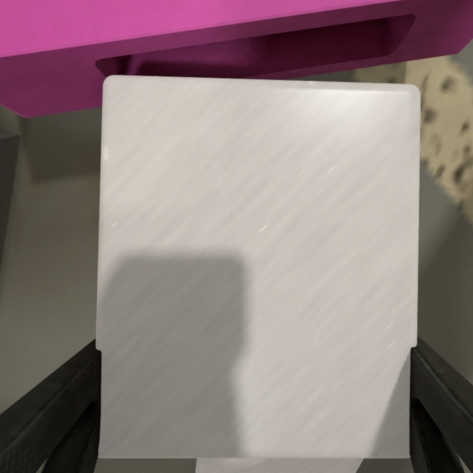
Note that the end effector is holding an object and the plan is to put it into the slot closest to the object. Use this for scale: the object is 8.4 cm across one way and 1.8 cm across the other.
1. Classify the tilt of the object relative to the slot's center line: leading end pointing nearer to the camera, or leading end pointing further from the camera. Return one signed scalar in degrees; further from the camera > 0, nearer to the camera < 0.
-8

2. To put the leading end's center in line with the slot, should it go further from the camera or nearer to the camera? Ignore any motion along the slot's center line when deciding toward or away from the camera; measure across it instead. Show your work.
Leading end at [263, 87], slot at [258, 57]
Gap along the axis ≈ 8.5 mm
Pushed straight in, it lands at [259, 60]
Its miss has a component of 3.3 px further from the camera
Scale that way ≈ 1.95 px/mm
Offset = 3.3 / 1.95 = 1.7 mm
=> Nearer

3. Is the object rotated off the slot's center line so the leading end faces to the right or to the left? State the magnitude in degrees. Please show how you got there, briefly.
Leading end at [263, 87]
50 mm back along its center line: [260, 264]
If it were straight, that would be at [293, 264]
The difference has a component of 34.5 px to the left
At about 3.68 px/mm, that's 34.5 / 3.68 = 9.4 mm
Its back end leans asin(9.4 / 50) = 11° that way, so its leading end points to the right
=> Right, 11°

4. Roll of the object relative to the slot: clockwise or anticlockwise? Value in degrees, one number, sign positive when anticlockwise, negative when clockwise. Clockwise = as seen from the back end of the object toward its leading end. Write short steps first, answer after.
Across its leading end, its midline runs from [115, 83] to [408, 92]
Matched to the slot, that would run from [116, 84] to [409, 91]
So it's rolled about 1° clockwise
=> -1

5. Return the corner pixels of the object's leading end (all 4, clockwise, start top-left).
[101, 71], [422, 81], [396, 100], [127, 92]

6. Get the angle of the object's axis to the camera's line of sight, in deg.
72°

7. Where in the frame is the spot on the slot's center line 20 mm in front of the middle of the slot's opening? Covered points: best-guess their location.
[270, 123]

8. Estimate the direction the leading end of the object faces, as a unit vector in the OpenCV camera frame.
[0.02, -1.00, 0.01]
